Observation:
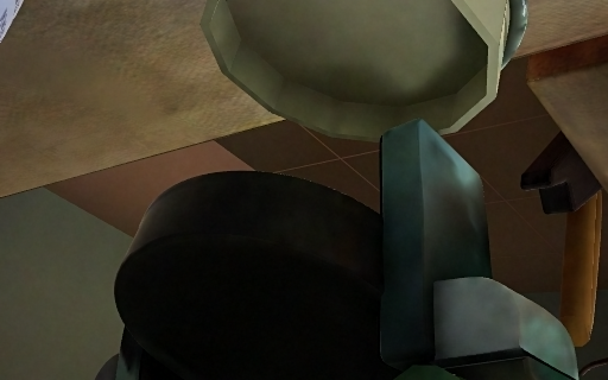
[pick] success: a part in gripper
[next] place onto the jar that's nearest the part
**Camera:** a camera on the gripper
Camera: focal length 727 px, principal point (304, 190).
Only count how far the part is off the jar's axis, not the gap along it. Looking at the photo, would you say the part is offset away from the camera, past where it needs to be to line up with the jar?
Yes
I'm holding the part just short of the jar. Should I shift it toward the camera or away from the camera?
I should shift it toward the camera.
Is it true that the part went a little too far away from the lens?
Yes
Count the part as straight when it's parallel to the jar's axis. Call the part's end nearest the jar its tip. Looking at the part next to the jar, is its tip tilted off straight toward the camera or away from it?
Its tip is tilted off away from the camera.
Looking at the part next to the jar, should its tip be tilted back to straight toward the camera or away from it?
Its tip should be tilted back toward the camera.
